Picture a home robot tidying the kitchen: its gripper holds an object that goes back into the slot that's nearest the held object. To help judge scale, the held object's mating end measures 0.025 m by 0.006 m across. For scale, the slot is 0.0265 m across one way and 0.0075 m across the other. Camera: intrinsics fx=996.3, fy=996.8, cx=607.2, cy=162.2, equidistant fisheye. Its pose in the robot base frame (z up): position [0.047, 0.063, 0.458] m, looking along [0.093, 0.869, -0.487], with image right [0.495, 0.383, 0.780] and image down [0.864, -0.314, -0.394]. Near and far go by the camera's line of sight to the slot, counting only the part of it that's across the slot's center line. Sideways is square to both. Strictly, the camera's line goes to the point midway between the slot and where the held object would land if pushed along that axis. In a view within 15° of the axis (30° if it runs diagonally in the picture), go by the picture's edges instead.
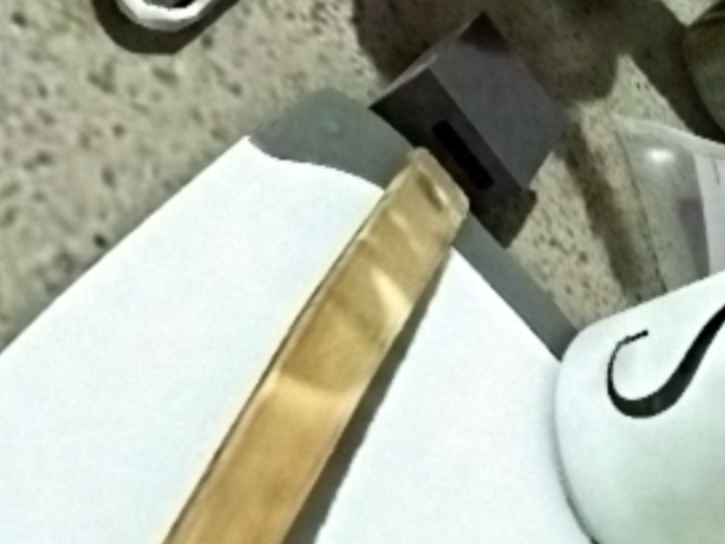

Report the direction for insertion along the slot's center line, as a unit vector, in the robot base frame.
[-0.22, 0.98, 0.00]
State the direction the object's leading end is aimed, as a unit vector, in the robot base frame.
[-0.19, 0.95, -0.26]
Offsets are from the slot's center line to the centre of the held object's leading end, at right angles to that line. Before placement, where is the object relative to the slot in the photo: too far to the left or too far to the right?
It's too far to the left.
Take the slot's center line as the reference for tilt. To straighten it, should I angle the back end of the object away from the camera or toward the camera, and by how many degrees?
Away from the camera, 15 degrees
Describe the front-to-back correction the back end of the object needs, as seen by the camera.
Leaning away from the camera
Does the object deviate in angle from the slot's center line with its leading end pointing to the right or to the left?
left
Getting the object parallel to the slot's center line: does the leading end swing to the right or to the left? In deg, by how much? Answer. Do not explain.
3° right
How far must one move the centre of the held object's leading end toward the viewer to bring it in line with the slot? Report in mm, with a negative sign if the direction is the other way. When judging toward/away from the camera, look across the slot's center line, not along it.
+2
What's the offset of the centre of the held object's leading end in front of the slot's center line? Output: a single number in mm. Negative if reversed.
-2
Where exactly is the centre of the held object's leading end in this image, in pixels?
(440, 177)
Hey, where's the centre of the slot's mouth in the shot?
(462, 155)
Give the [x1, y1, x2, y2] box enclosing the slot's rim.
[429, 118, 496, 192]
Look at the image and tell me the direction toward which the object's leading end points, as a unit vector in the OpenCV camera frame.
[0.07, -0.36, 0.93]
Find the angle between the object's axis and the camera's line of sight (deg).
26
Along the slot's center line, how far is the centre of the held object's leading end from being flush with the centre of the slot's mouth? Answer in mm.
13 mm
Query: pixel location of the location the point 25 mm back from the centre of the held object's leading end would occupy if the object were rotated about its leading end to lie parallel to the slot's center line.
(406, 221)
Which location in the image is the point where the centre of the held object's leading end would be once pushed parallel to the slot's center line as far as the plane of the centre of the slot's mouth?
(457, 156)
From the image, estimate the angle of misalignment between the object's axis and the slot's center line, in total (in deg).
15
